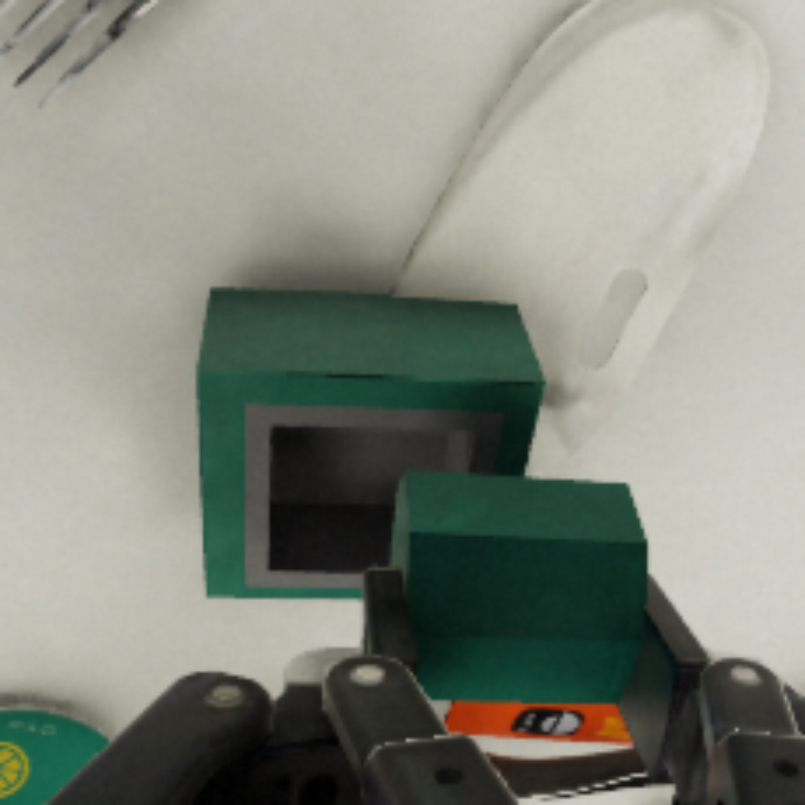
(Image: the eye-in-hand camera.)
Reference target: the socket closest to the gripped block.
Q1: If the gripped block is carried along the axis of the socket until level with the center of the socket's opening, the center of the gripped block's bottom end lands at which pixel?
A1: (485, 477)
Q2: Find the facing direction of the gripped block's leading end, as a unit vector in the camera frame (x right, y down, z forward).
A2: [-0.02, -0.64, 0.77]
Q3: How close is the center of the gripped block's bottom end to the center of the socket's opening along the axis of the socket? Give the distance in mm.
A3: 13.5 mm
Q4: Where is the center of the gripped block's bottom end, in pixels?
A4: (496, 520)
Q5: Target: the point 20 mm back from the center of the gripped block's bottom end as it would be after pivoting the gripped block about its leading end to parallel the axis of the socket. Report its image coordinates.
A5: (513, 594)
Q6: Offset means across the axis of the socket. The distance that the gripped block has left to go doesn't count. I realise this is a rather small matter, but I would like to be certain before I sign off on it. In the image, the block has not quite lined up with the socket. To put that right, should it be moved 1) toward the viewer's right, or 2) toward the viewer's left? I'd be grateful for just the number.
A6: 2
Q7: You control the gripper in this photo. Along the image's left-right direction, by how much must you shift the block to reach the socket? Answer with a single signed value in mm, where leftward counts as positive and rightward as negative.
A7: +25.4 mm
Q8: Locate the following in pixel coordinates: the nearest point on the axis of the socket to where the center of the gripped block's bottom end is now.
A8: (370, 549)
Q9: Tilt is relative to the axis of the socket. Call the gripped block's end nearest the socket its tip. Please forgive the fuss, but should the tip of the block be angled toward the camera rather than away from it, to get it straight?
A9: Yes
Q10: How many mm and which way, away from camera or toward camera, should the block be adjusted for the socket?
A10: 2.4 mm away from the camera.
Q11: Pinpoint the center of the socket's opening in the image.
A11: (366, 505)
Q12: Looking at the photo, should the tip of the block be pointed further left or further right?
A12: It should be pointed further left.
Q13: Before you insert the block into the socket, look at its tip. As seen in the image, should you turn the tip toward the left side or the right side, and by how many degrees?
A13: The left side, 3 degrees
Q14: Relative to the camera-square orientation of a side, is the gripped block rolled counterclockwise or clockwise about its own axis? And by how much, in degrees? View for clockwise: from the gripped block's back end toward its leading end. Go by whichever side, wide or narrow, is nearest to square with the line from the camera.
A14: 16° clockwise
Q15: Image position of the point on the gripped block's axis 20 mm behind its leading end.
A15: (507, 591)
